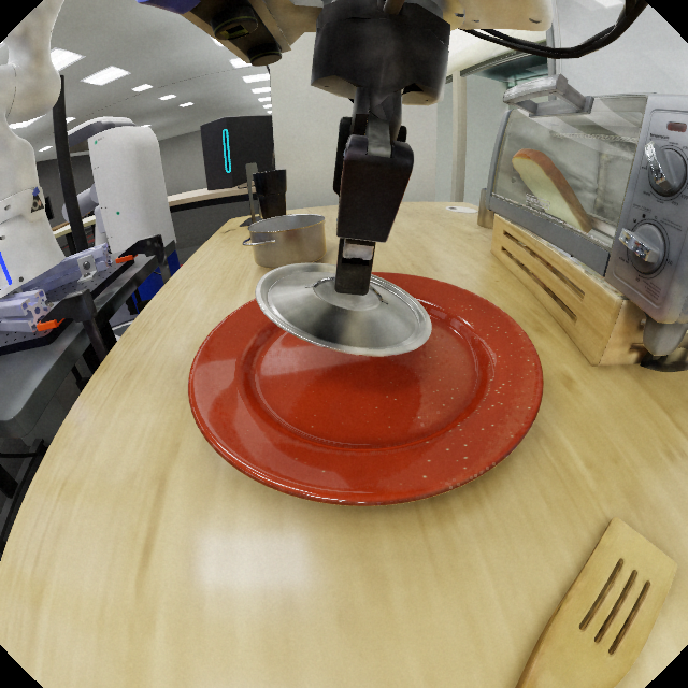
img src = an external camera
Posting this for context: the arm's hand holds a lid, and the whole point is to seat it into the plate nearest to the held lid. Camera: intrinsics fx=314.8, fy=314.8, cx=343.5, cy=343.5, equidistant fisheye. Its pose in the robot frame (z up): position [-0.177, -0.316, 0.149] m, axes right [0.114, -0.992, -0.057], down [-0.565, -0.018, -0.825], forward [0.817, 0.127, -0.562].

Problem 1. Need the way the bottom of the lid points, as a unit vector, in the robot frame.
[-0.03, 0.28, -0.96]

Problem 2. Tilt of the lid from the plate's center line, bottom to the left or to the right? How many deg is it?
Left, 16°

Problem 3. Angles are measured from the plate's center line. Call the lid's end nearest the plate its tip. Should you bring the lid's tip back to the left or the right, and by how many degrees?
The right, 16°

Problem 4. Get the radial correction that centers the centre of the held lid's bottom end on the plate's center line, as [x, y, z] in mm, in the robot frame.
[1.0, -13.0, 0.0]

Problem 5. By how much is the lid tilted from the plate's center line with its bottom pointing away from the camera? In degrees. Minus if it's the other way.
0

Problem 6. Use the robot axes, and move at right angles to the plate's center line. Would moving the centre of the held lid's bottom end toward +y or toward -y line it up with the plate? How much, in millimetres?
-y, 13.0 mm

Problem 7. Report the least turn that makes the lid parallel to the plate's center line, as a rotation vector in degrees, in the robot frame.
[-16, -2, 0]

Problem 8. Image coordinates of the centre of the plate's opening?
(364, 335)

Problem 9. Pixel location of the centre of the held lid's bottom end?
(344, 305)

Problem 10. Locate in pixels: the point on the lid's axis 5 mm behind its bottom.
(346, 298)

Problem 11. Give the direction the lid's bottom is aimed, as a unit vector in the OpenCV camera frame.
[-0.23, 0.80, 0.55]

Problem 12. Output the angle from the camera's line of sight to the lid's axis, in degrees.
63°

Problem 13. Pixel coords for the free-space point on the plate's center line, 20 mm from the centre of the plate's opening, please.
(363, 311)

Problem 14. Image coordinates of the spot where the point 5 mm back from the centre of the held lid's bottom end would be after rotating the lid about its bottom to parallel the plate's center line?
(344, 298)

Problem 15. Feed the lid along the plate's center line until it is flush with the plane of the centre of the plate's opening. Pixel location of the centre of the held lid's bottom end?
(346, 336)

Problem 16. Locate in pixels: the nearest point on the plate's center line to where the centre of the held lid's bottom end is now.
(363, 304)

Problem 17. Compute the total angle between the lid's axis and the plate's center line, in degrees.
16°
